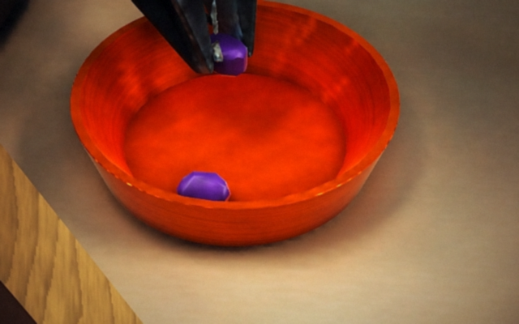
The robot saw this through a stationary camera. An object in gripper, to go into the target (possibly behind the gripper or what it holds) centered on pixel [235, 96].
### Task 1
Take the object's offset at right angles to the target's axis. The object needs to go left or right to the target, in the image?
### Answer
Right

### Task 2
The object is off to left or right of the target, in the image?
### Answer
Left

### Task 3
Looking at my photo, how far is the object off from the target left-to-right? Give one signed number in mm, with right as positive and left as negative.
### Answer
-3.3 mm

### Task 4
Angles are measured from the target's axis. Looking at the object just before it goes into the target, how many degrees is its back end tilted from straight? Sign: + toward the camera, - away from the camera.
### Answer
-4°

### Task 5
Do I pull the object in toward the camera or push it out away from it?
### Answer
Pull it in toward the camera, 5.8 mm.
